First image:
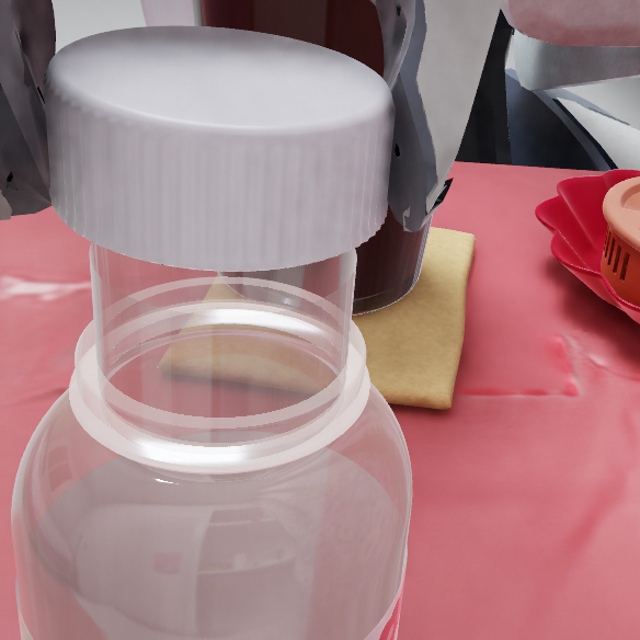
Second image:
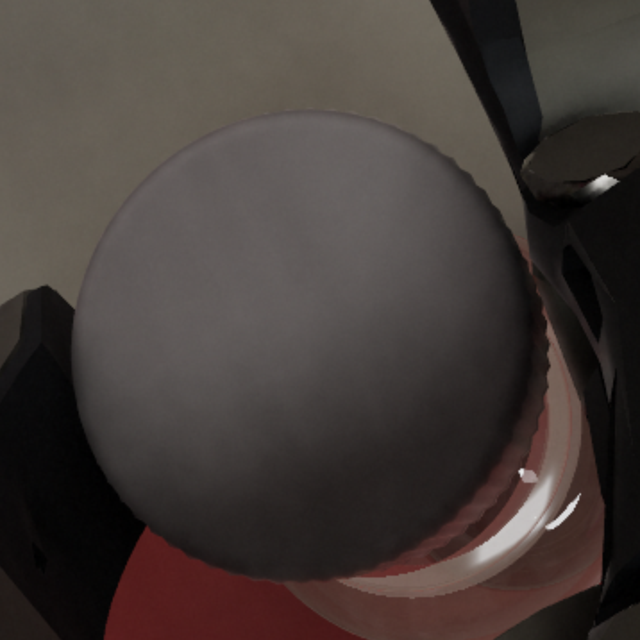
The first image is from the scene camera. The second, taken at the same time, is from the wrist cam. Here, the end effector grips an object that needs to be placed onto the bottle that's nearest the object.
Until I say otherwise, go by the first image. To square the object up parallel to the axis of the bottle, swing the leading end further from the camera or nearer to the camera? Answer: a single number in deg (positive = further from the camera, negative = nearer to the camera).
+1
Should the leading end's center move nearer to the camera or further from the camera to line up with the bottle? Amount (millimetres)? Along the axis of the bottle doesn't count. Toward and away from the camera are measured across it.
4 mm further
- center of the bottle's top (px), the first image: (228, 343)
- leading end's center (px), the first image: (228, 197)
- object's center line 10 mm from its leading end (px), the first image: (229, 127)
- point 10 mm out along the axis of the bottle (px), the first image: (229, 287)
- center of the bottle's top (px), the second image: (397, 416)
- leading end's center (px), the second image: (337, 358)
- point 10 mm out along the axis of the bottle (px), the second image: (379, 410)
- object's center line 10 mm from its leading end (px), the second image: (311, 346)
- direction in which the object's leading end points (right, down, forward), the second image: [0.20, 0.16, 0.97]
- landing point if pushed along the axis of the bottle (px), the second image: (390, 385)
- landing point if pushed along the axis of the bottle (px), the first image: (226, 357)
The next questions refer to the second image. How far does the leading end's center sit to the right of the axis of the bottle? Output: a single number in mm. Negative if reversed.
-1
